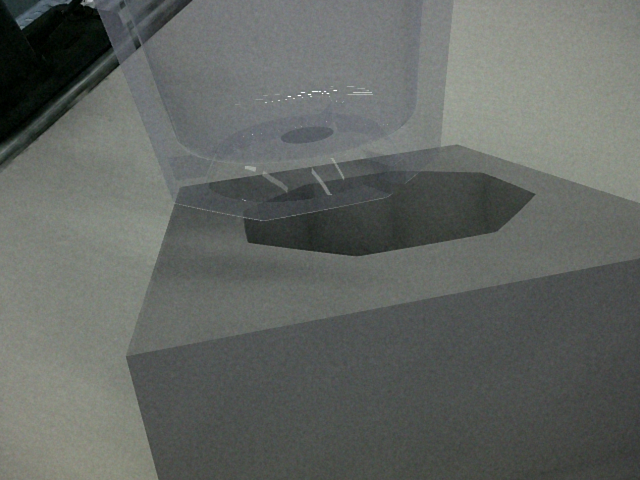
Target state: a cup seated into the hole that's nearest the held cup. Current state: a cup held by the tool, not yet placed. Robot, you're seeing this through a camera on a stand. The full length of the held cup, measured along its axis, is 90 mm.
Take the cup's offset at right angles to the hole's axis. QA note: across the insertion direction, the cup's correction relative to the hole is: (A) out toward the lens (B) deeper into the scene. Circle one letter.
B

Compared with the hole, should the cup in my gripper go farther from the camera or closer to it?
It should go farther from the camera.
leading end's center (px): [301, 161]
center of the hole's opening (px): [379, 203]
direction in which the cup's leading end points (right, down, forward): [0.12, 0.88, 0.46]

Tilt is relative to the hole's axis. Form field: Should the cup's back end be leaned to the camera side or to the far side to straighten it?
The back end should be leaned 9° to the far side.

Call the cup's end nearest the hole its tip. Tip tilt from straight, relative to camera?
9° away from the camera.
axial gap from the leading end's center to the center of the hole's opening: 14.2 mm
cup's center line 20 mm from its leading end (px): [290, 79]
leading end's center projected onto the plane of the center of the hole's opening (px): [309, 217]
